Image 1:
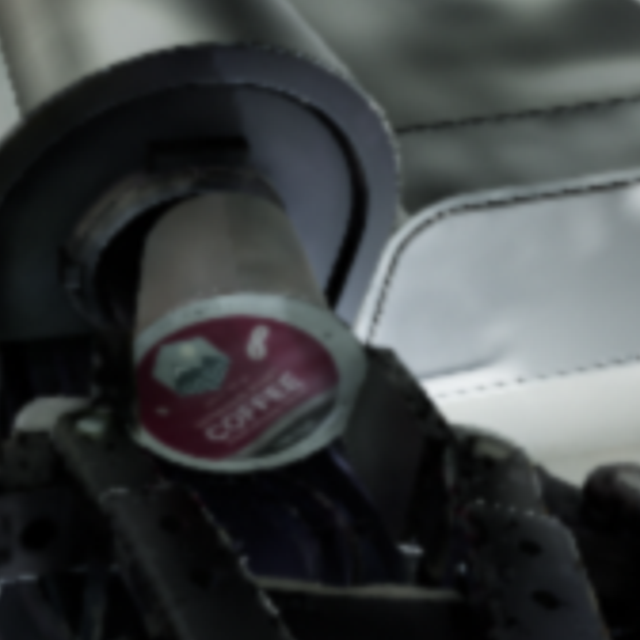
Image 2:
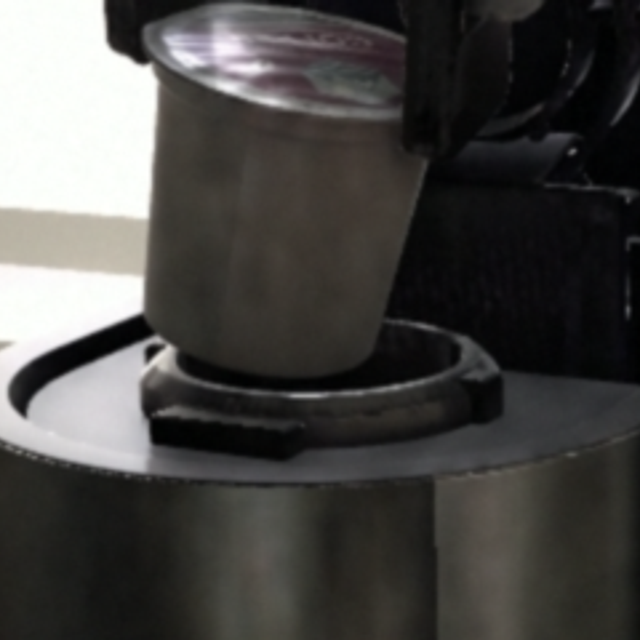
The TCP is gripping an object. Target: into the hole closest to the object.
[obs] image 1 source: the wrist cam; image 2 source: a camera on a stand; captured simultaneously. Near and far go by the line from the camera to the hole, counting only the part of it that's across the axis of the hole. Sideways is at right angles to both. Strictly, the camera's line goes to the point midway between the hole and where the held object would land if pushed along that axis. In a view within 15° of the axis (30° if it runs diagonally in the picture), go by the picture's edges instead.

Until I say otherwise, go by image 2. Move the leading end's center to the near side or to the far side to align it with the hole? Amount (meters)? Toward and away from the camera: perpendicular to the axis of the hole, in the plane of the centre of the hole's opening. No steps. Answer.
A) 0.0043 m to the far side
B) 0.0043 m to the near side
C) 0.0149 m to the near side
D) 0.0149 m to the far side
A

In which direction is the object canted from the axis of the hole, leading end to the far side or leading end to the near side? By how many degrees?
Far side, 10.3°

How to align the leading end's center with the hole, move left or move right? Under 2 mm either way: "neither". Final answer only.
Right

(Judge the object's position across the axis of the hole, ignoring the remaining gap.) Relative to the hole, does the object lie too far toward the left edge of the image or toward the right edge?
It lies too far toward the left edge.

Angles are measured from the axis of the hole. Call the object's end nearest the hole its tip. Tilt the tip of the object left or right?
Right

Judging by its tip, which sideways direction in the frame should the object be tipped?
Right
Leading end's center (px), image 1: (221, 255)
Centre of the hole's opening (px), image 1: (184, 268)
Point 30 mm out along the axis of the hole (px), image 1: (223, 356)
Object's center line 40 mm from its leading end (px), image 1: (237, 373)
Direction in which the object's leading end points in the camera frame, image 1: [0.02, -0.61, 0.79]
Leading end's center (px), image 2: (258, 327)
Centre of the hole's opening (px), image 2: (318, 354)
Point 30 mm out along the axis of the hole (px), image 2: (314, 168)
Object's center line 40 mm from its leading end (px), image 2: (300, 87)
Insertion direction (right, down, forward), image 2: [0.03, 0.95, 0.31]
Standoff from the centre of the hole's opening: 0.0057 m
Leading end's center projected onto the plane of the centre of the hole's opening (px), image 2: (259, 362)
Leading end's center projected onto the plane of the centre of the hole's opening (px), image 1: (213, 240)
